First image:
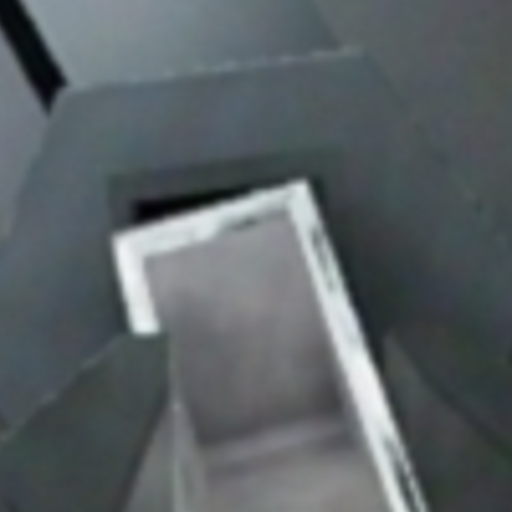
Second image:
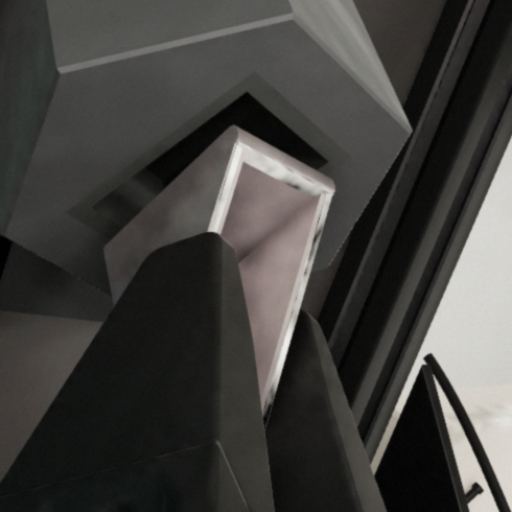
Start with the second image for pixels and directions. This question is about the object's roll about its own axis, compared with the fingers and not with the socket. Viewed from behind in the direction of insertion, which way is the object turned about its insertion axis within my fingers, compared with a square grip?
Anticlockwise
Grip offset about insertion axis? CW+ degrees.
-15°
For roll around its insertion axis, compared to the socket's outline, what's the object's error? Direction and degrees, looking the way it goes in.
Counterclockwise 9°
